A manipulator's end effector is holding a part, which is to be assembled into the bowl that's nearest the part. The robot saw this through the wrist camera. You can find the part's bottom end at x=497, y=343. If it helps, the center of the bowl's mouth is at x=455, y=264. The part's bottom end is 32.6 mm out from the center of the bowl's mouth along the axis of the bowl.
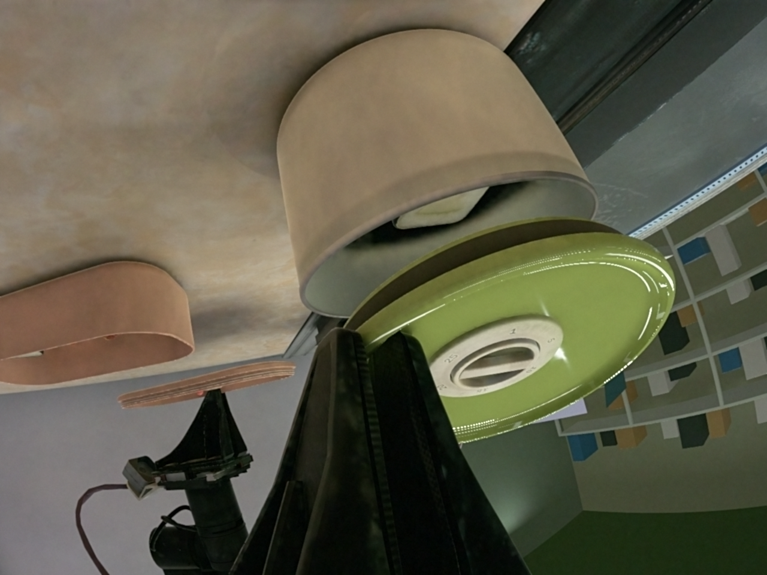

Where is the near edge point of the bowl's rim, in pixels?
x=427, y=203
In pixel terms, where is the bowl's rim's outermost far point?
x=466, y=291
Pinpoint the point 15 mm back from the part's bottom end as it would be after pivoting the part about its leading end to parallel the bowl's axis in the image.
x=510, y=386
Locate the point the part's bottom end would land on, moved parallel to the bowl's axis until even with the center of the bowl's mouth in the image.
x=465, y=254
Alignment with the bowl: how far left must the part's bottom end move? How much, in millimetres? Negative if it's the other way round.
+5.0
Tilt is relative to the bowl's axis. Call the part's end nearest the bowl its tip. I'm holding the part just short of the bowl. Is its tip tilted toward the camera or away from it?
Away from the camera.
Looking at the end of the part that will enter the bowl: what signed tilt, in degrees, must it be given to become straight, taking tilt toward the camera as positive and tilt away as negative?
25°
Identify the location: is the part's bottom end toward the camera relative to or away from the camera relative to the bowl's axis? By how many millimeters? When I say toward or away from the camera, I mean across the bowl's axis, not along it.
Toward, 8.0 mm
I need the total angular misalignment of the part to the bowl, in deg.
25°
